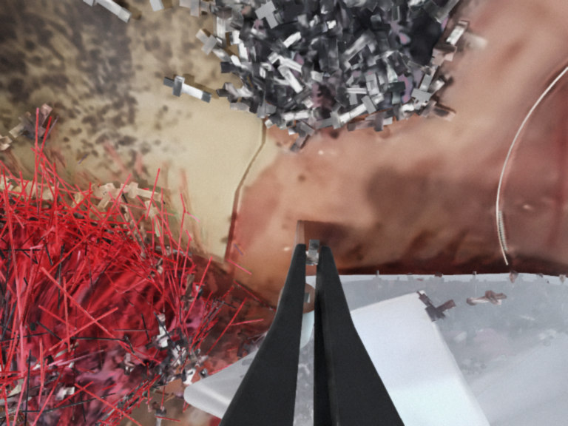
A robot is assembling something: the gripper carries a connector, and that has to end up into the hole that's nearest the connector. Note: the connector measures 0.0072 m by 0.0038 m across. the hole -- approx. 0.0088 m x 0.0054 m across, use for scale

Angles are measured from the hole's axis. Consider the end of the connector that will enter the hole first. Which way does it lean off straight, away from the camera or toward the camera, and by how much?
Away from the camera, 24°
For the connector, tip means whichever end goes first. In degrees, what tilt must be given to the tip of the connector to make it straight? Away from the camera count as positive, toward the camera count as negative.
-24°
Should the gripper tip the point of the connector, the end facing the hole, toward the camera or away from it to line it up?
Toward the camera
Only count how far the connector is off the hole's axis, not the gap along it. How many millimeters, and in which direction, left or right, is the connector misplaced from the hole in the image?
1 mm, right
